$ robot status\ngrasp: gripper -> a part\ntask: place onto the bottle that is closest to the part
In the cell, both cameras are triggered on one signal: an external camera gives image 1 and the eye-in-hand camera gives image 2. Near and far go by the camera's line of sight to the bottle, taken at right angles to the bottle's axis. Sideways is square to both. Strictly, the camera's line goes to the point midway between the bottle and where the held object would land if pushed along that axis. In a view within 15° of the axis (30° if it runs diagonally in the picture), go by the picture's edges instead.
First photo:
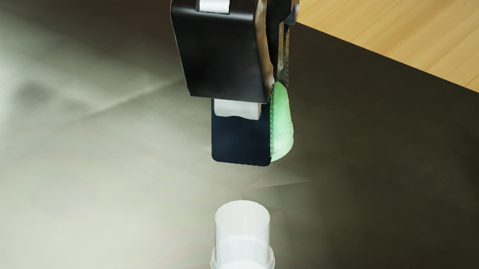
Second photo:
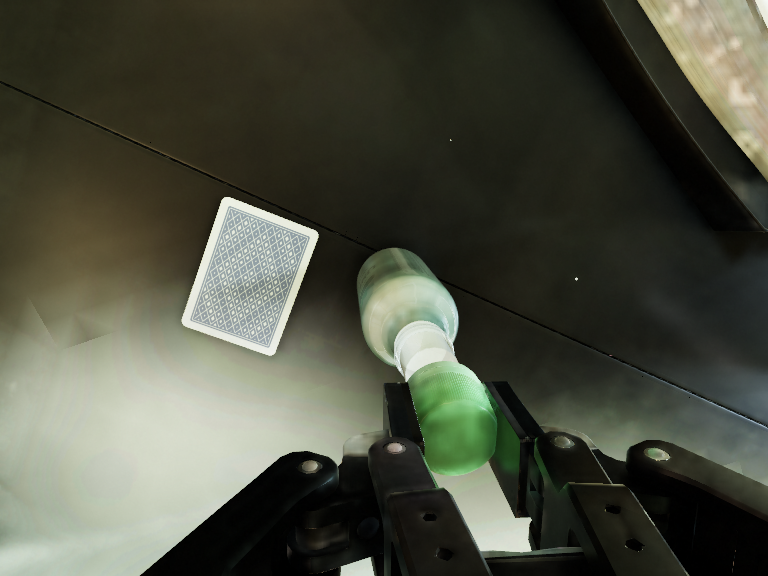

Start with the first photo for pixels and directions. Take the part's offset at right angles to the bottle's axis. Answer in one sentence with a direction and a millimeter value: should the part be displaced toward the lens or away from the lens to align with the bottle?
It should be displaced 1.6 mm toward the lens.
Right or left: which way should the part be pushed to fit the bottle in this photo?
It should be pushed to the left.
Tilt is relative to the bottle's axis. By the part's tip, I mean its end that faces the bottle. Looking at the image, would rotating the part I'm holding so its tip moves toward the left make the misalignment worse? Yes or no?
No
